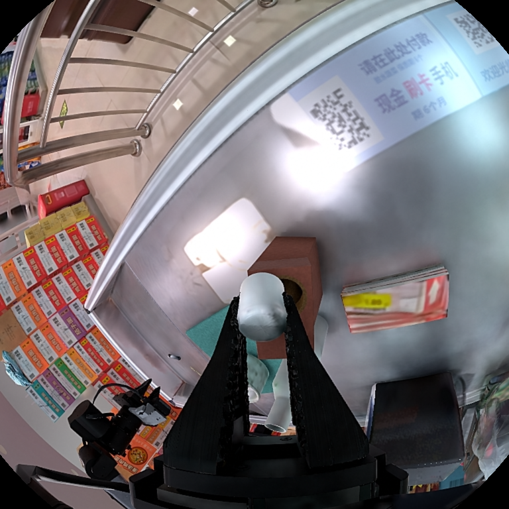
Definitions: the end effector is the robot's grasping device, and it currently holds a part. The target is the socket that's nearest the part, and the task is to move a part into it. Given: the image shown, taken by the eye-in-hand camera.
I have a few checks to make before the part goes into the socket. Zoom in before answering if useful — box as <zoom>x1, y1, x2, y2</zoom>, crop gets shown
<zoom>210, 210, 350, 350</zoom>
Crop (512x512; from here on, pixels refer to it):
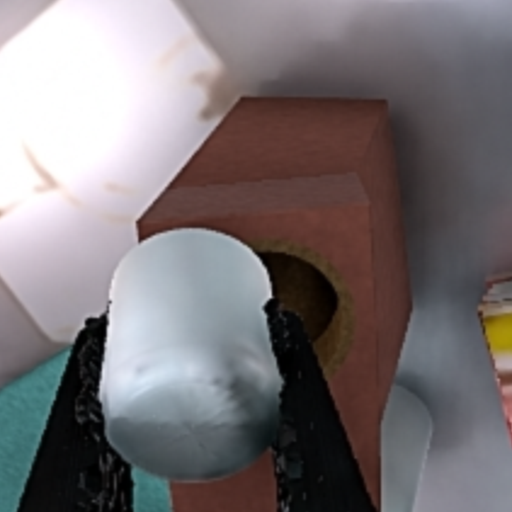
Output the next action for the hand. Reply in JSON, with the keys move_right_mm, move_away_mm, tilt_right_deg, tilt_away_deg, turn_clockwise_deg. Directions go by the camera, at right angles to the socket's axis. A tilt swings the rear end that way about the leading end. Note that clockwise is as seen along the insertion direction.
{"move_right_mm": 12.9, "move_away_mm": 8.0, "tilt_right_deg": -11, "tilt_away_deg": -18, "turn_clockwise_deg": 0}
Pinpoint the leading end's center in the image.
[190, 295]
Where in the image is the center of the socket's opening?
[268, 323]
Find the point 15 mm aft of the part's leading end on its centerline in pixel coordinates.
[191, 364]
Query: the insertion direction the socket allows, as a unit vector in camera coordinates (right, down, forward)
[0.16, -0.15, 0.98]
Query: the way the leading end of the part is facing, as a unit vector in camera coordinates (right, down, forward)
[0.03, -0.47, 0.88]
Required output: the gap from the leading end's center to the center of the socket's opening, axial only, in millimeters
18.3
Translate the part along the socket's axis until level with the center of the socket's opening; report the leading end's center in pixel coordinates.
[204, 262]
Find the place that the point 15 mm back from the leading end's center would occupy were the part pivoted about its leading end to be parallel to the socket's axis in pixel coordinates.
[176, 330]
